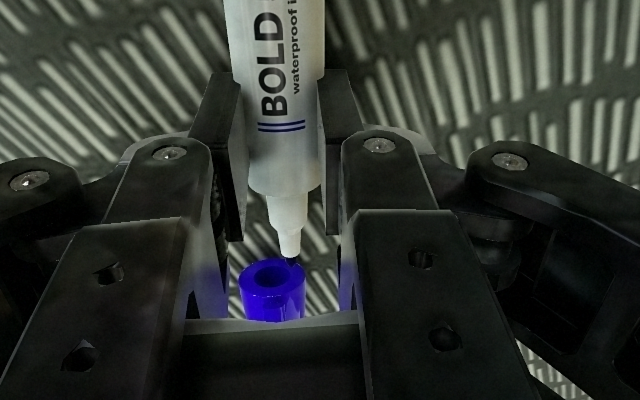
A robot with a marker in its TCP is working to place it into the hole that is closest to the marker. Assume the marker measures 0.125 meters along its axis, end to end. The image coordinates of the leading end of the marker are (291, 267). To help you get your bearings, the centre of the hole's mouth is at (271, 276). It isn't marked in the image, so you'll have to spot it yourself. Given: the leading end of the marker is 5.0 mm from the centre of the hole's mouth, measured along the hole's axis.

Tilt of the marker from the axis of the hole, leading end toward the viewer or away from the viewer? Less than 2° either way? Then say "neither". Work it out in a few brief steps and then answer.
If it were straight, the marker would be seen about 39° from end-on
It's seen about 39° from end-on
Its tail end leans 39 - 39 = 0°
Final answer: neither

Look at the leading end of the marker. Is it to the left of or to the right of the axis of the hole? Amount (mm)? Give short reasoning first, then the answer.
Leading end at (291, 267), hole at (271, 276)
Gap along the axis ≈ 5.0 mm
Pushed straight in, it lands at (292, 276)
Its miss has a component of 20.3 px to the right
Scale that way ≈ 2.97 px/mm
Offset = 20.3 / 2.97 = 6.8 mm
Final answer: right, 6.8 mm

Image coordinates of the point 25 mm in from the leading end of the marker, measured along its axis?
(287, 213)

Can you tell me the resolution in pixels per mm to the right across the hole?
3.0

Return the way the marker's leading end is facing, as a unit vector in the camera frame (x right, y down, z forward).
[0.00, 0.73, 0.68]

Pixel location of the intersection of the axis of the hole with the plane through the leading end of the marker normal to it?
(270, 267)

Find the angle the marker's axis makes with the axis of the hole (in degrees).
0°
